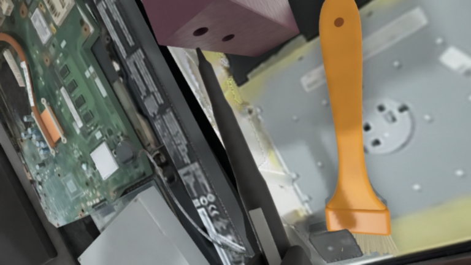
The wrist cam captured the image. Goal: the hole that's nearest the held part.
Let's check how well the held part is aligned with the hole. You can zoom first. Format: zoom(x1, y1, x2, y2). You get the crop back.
zoom(120, 10, 250, 140)
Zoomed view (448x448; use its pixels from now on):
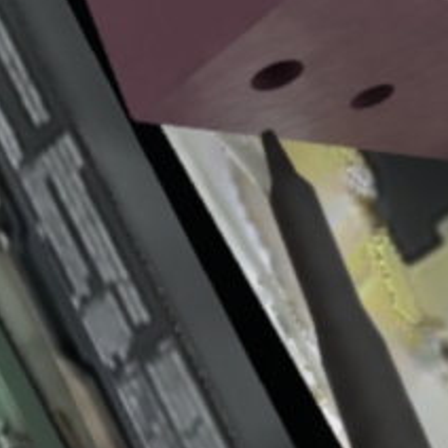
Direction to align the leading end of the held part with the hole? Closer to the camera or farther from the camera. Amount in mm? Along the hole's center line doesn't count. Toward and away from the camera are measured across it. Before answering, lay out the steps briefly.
Leading end at [267, 133], hole at [277, 75]
Gap along the axis ≈ 4.9 mm
Pushed straight in, it lands at [249, 87]
Its miss has a component of 1.0 px farther from the camera
Scale that way ≈ 4.31 px/mm
Offset = 1.0 / 4.31 = 0.2 mm
So: closer, 0.2 mm
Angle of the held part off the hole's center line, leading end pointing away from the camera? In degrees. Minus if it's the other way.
8
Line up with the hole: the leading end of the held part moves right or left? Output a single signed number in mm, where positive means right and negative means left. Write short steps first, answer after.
Leading end at [267, 133], hole at [277, 75]
Gap along the axis ≈ 4.9 mm
Pushed straight in, it lands at [249, 87]
Its miss has a component of 30.3 px left
Scale that way ≈ 10.02 px/mm
Offset = 30.3 / 10.02 = 3.0 mm
So: 3.0
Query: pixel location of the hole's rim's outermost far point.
[281, 87]
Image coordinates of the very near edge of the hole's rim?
[273, 63]
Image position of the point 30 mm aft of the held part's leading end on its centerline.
[375, 409]
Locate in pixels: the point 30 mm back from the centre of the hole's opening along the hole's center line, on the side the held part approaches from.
[384, 357]
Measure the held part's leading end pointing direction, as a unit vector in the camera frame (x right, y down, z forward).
[-0.37, -0.92, 0.12]
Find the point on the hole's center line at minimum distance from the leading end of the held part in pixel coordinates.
[295, 122]
